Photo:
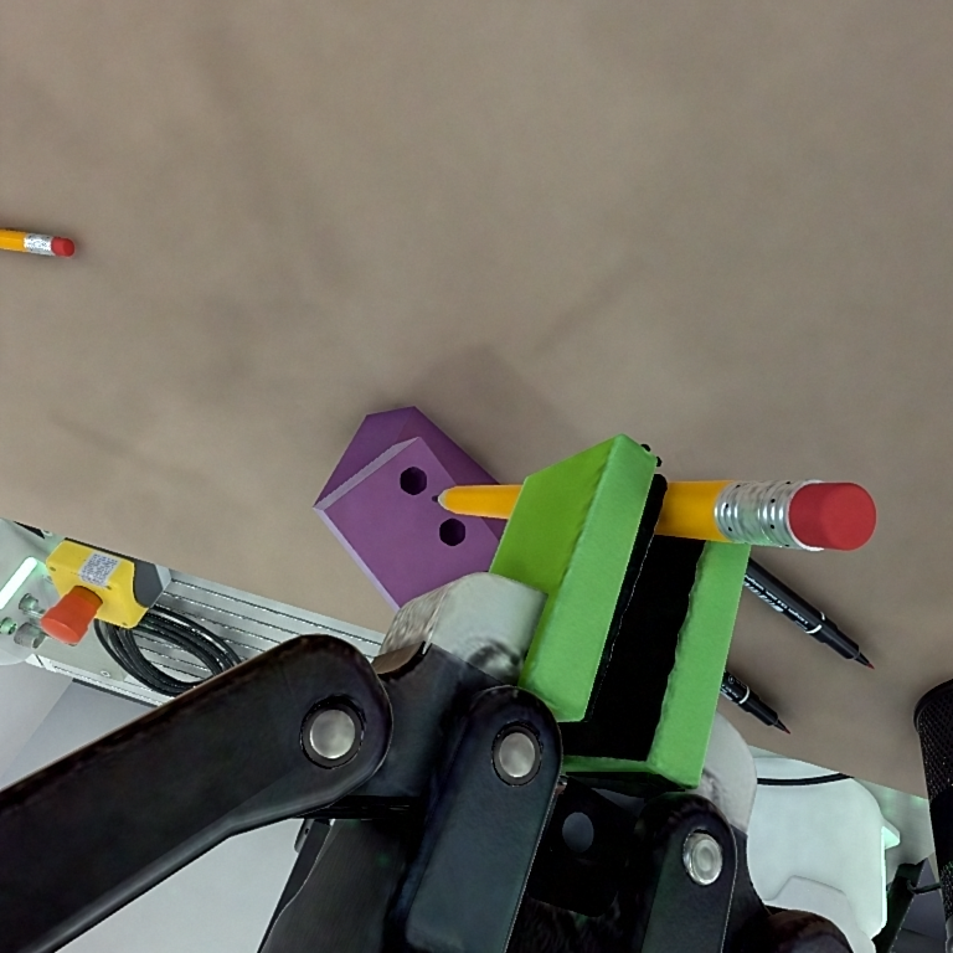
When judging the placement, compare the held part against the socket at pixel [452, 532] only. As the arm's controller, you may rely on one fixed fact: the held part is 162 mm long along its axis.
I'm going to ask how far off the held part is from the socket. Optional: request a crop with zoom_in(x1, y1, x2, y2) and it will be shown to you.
zoom_in(340, 420, 520, 600)
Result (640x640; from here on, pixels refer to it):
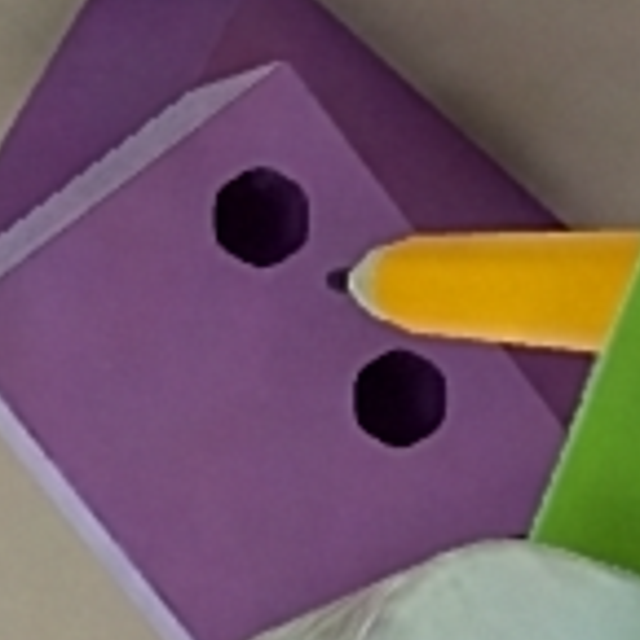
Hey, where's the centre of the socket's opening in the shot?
[400, 398]
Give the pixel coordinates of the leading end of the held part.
[333, 280]
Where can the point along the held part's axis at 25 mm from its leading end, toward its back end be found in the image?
[413, 283]
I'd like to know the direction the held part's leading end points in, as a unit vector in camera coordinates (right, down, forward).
[-0.30, 0.02, 0.95]
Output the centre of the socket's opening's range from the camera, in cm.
23.5 cm
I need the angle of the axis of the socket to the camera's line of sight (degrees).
15
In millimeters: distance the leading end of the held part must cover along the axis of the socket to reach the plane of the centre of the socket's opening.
Can't tell exactly when looking along the axis: probably 3 to 28 mm. A look from the side would help.
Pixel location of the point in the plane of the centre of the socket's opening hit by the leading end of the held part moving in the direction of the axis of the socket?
[315, 279]
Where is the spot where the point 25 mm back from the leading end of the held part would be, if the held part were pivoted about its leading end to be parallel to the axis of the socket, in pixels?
[406, 283]
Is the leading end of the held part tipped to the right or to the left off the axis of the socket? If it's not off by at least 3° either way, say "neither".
neither
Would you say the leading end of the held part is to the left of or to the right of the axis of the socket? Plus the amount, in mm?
7.7 mm left
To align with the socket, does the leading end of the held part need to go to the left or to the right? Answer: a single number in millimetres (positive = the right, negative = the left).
7.7
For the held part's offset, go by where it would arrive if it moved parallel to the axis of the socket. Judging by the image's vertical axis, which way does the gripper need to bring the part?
Down
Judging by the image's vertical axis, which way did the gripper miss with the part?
Up
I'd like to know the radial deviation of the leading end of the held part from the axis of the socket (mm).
13.2
